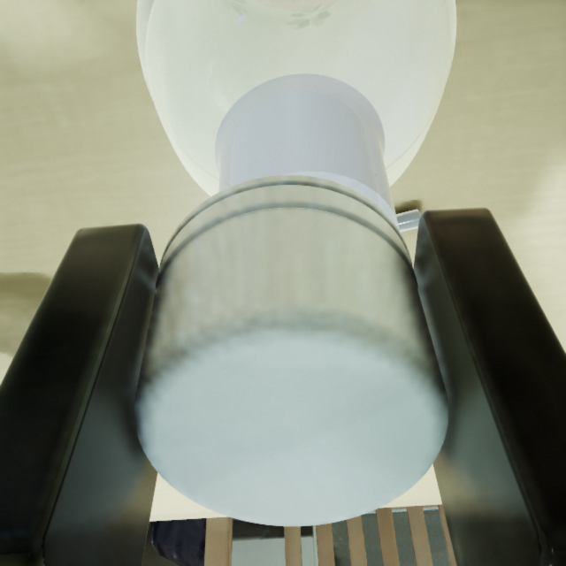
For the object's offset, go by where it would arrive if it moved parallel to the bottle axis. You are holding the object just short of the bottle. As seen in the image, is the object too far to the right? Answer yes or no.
No
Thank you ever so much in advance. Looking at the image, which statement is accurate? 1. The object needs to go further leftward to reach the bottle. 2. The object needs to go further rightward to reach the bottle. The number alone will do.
2
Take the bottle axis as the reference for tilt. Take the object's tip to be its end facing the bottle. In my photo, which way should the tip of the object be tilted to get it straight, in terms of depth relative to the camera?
Toward the camera
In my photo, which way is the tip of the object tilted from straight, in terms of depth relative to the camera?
Away from the camera
